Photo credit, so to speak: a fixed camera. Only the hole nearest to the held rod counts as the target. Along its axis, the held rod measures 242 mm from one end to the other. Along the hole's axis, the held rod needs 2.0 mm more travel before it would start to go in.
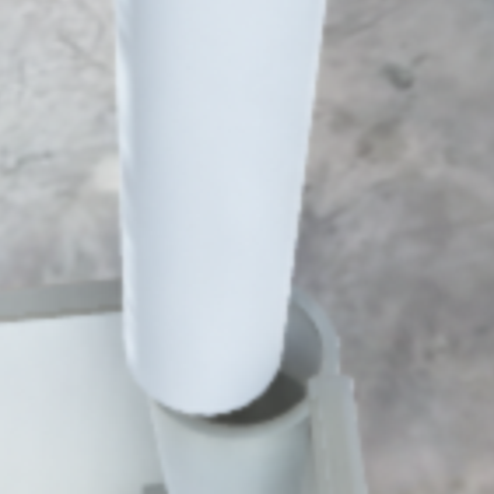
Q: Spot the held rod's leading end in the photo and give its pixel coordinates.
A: [203, 348]

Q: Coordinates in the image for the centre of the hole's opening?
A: [240, 353]

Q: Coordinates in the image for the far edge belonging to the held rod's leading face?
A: [196, 283]

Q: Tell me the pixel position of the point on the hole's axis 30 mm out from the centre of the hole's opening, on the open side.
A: [218, 148]

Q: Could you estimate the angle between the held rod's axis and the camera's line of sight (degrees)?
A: 32

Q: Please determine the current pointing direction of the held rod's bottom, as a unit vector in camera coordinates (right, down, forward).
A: [-0.04, 0.55, 0.83]

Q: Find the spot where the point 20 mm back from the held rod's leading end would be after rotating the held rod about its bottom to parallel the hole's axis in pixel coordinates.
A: [184, 217]

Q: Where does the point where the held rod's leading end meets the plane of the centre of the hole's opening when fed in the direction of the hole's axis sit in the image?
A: [205, 359]

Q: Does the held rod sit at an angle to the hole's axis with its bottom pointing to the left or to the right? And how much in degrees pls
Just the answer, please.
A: 6° left

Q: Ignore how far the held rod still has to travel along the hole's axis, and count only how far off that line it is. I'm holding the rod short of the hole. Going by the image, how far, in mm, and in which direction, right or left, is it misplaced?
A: 3.3 mm, left

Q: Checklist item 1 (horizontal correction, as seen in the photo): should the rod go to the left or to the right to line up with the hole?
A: Right

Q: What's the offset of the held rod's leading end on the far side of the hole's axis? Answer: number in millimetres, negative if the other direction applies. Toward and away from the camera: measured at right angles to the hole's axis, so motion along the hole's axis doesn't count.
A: -0.2
